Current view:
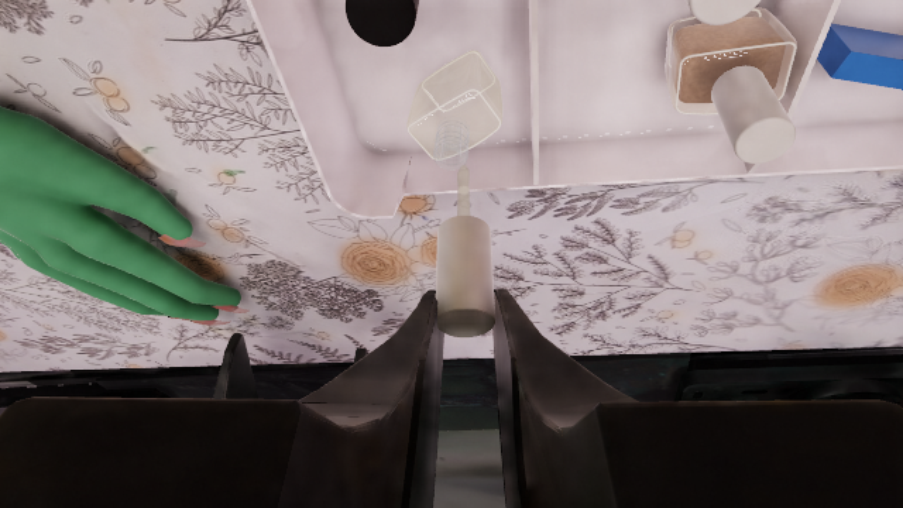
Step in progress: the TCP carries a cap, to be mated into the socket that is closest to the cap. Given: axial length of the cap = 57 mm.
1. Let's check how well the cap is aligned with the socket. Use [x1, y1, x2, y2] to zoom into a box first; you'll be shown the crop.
[390, 100, 540, 250]
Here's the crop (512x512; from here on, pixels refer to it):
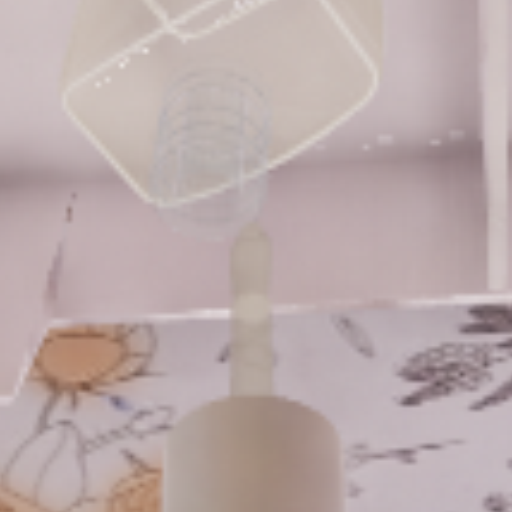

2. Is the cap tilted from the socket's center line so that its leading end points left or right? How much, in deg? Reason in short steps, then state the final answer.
Leading end at [250, 230]
30 mm back along its center line: [253, 480]
If it were straight, that would be at [231, 465]
The difference has a component of 23.4 px right
At about 11.9 px/mm, that's 23.4 / 11.9 = 2.0 mm
Its back end leans asin(2.0 / 30) = 4° that way, so its leading end points left
Answer: left, 4 degrees

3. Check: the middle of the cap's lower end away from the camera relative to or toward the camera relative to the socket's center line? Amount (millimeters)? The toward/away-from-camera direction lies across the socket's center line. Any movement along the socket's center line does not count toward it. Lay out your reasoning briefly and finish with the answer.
Leading end at [250, 230], socket at [206, 199]
Gap along the axis ≈ 4.6 mm
Pushed straight in, it lands at [252, 198]
Its miss has a component of 5.0 px toward the camera
Scale that way ≈ 8.26 px/mm
Offset = 5.0 / 8.26 = 0.6 mm
Answer: toward, 0.6 mm

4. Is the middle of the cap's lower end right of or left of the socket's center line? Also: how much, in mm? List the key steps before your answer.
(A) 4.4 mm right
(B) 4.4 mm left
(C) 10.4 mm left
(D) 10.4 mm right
Leading end at [250, 230], socket at [206, 199]
Gap along the axis ≈ 4.6 mm
Pushed straight in, it lands at [252, 198]
Its miss has a component of 45.6 px right
Scale that way ≈ 10.37 px/mm
Offset = 45.6 / 10.37 = 4.4 mm
Answer: A

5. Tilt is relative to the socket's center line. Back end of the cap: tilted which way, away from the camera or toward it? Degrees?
Away from the camera, 3°

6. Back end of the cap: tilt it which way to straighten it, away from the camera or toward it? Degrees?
Toward the camera, 3°

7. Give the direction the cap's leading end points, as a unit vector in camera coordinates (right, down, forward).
[0.00, -0.80, 0.60]
